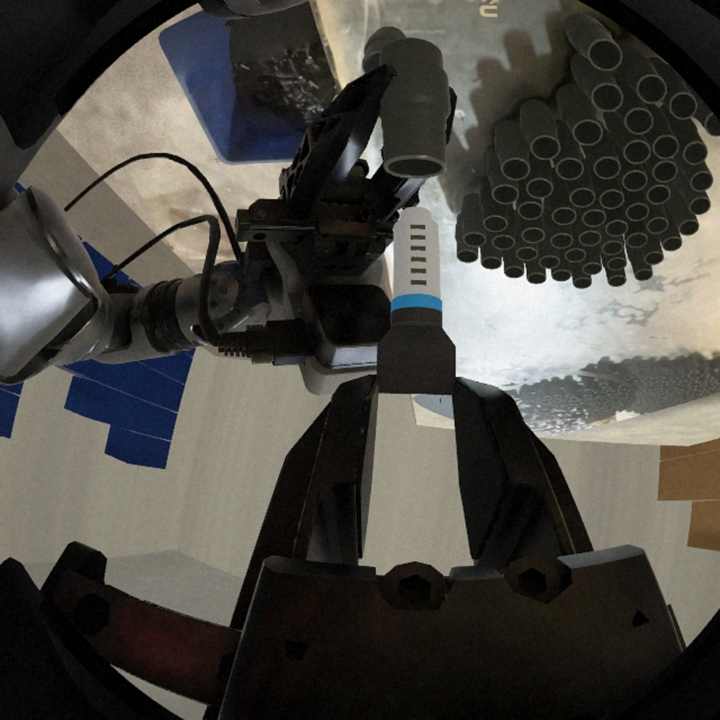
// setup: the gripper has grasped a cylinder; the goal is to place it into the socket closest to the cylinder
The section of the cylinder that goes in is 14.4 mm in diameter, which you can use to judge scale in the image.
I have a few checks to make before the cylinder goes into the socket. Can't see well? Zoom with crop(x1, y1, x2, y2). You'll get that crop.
crop(280, 110, 550, 380)
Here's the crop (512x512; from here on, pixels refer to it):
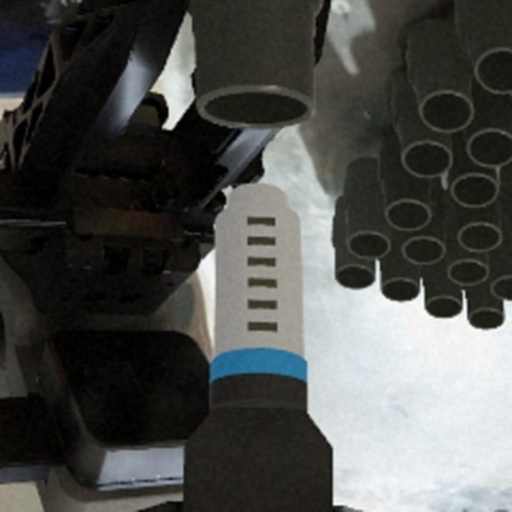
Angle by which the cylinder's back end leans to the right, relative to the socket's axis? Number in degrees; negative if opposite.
+1
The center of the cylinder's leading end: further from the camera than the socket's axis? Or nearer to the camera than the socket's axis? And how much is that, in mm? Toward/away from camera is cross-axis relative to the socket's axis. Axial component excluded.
1 mm further
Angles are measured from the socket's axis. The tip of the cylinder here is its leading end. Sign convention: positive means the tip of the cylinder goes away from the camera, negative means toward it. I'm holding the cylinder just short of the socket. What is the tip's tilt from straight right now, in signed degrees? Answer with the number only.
17
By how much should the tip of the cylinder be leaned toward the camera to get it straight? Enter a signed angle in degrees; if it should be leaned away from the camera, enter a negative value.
17°
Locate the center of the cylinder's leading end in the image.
(257, 197)
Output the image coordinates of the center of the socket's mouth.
(255, 111)
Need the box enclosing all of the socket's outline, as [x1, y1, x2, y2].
[203, 93, 308, 127]
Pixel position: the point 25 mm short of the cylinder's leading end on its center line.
(259, 331)
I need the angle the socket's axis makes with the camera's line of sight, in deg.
70
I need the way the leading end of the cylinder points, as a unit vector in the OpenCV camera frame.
[0.04, -0.99, 0.11]
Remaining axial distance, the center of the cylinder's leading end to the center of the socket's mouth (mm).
16 mm
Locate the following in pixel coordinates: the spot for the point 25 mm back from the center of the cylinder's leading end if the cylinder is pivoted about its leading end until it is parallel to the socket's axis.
(257, 339)
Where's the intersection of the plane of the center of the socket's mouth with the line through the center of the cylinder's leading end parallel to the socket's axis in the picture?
(255, 112)
